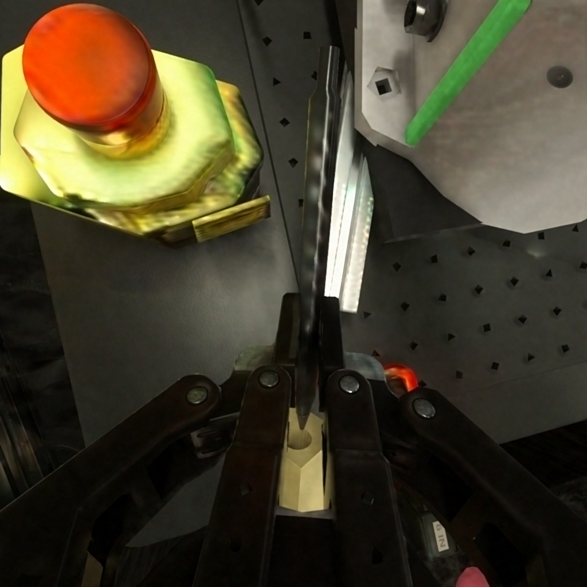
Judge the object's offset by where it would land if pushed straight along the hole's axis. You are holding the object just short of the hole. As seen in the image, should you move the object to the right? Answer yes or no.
No
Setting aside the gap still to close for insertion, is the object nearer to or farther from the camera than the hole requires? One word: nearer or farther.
nearer
